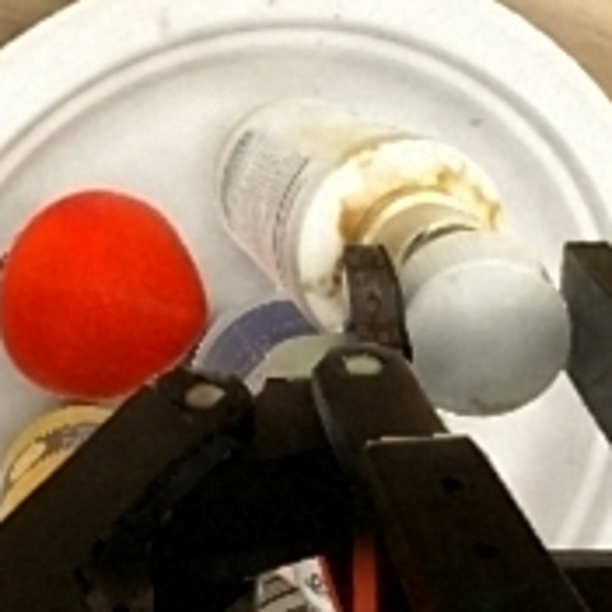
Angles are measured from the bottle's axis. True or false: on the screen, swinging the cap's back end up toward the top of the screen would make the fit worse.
False
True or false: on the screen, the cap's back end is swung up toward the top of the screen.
False
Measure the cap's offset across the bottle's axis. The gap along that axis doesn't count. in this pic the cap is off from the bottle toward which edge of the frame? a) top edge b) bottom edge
b
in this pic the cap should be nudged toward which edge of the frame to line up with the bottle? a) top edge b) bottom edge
a
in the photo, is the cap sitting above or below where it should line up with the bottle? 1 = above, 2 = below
2
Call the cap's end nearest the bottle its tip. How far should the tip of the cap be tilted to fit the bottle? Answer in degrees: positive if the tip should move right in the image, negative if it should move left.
-13.1°
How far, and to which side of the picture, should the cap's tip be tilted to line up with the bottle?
13.1° to the left
